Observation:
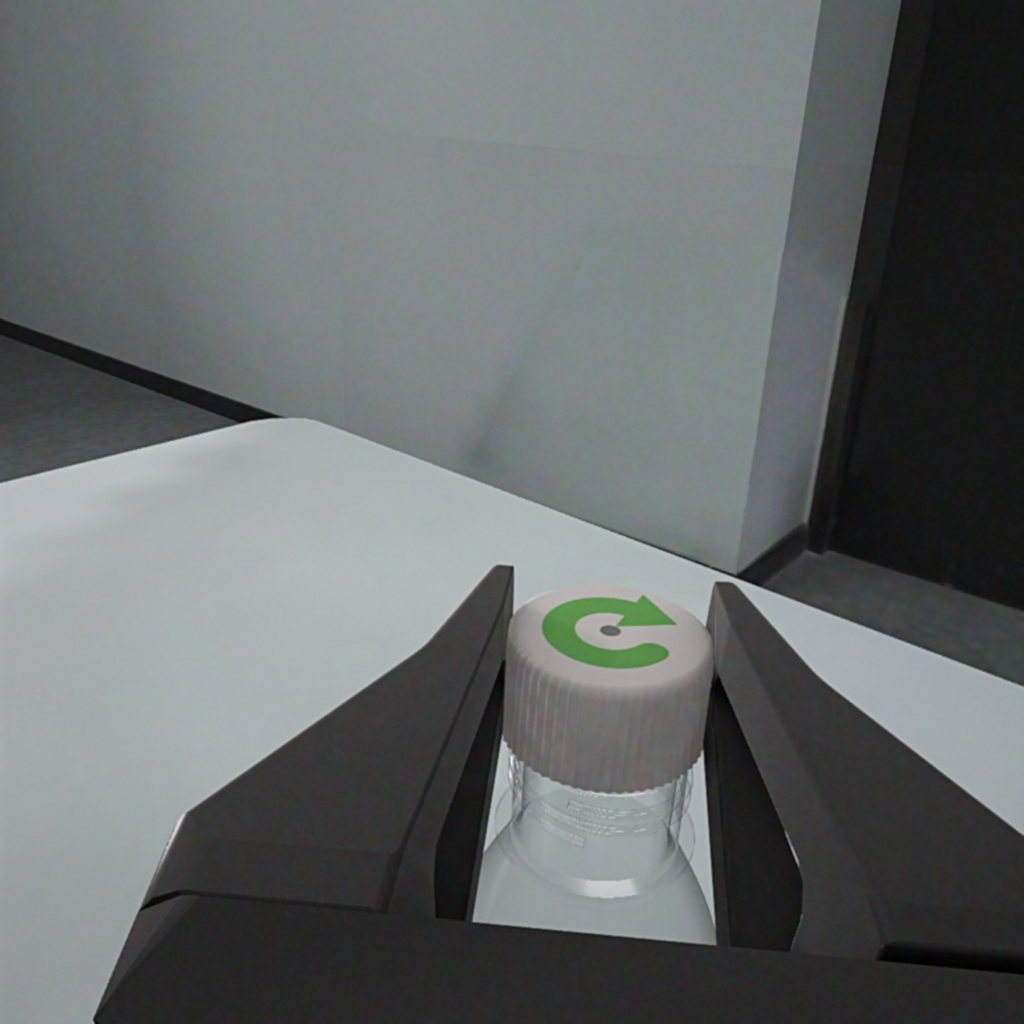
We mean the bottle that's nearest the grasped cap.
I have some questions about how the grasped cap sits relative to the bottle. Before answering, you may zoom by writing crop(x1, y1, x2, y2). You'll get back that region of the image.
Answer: crop(410, 600, 730, 920)
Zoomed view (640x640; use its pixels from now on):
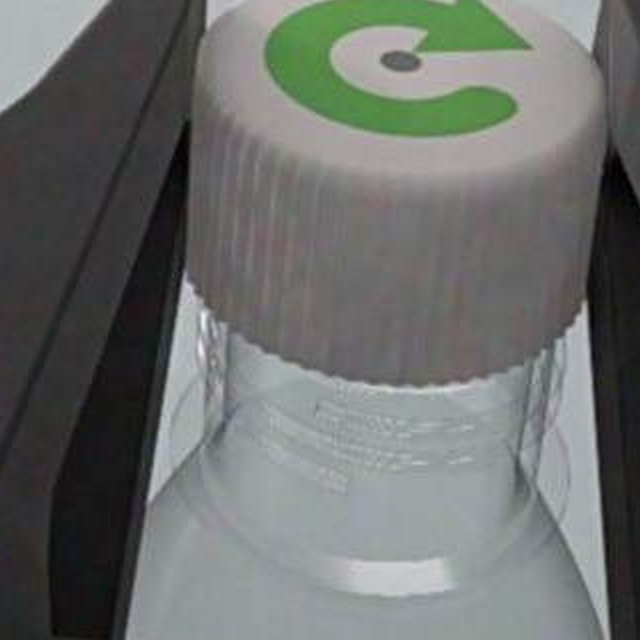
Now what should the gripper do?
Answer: Move the grasped cap 1.5 mm away from the camera. Then guide it straight on.
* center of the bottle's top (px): (385, 280)
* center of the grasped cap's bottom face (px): (382, 251)
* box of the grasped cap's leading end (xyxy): [178, 138, 587, 386]
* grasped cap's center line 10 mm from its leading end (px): (393, 141)
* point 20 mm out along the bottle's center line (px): (406, 59)
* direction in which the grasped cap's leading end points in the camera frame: [-0.05, 0.91, 0.41]
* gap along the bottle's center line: 3.8 mm
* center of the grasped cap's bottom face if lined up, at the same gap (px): (389, 240)
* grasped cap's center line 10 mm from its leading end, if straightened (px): (392, 141)
